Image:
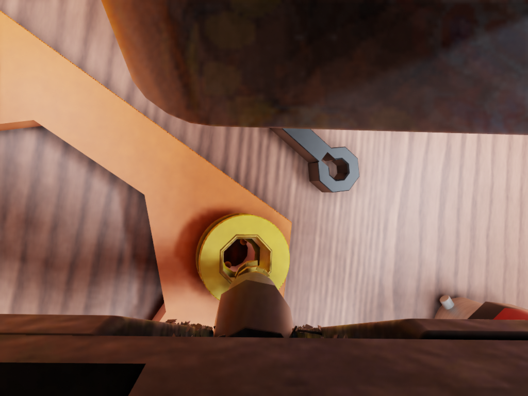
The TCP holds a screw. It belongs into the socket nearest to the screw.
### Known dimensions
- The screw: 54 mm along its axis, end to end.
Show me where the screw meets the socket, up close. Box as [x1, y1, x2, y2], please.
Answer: [190, 190, 350, 350]
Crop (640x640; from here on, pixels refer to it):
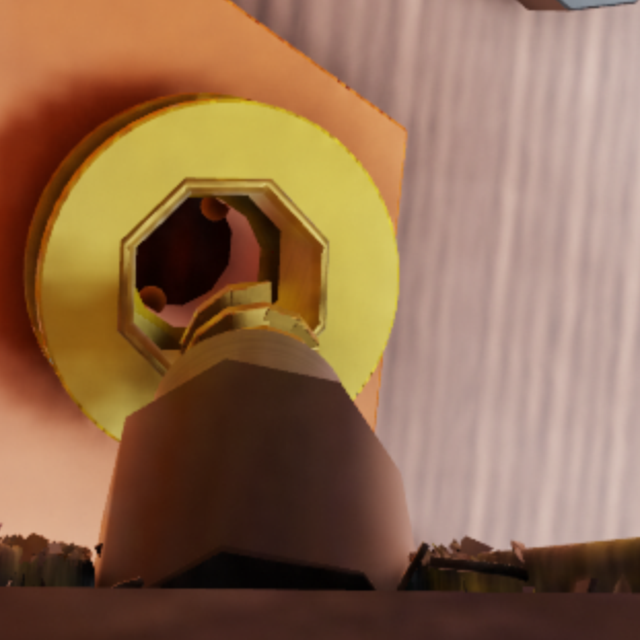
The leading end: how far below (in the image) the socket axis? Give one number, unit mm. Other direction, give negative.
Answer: 4
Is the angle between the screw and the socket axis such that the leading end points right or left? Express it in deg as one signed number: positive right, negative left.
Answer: 14
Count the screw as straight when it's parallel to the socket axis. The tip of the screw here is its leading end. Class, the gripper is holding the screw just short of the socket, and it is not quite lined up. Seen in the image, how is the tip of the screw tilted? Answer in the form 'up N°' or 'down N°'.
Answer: up 12°
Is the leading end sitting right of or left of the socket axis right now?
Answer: right
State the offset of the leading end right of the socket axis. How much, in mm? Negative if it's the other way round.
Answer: 1
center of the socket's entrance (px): (225,285)
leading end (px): (249,340)
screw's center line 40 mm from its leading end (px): (251,587)
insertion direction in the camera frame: [-0.27, -0.02, 0.96]
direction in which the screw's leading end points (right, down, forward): [-0.03, -0.23, 0.97]
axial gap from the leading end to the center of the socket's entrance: 4 mm
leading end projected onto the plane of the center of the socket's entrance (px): (238,331)
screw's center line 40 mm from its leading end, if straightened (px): (398,460)
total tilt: 18°
